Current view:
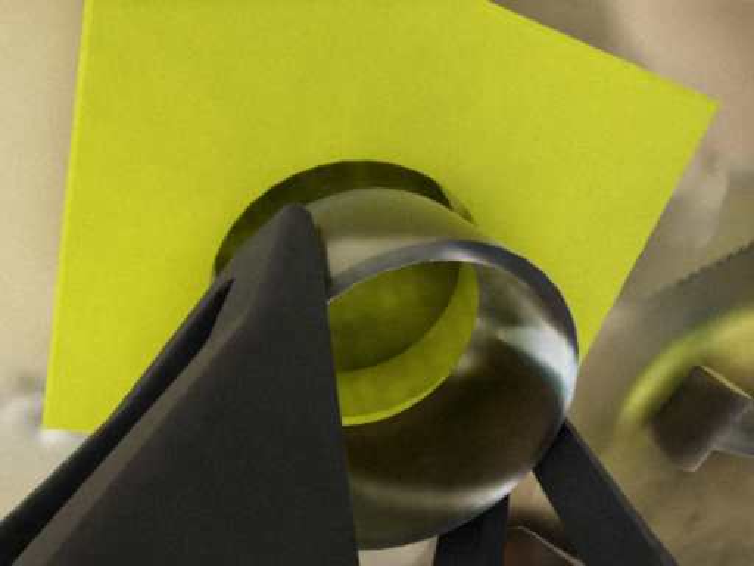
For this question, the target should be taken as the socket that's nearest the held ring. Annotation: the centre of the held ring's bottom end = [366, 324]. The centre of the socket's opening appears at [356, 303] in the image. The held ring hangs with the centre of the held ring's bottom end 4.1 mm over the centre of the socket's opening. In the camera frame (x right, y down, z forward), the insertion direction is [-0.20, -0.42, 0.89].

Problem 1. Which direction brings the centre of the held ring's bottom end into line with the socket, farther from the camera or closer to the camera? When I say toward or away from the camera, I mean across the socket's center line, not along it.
Closer

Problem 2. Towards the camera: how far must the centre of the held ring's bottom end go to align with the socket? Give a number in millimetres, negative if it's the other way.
+3

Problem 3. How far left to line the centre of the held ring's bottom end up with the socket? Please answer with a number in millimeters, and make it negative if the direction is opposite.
0
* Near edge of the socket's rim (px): [306, 169]
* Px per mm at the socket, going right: 4.9
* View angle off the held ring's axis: 33 degrees
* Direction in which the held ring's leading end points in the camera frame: [-0.30, -0.39, 0.87]
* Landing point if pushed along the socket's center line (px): [363, 314]
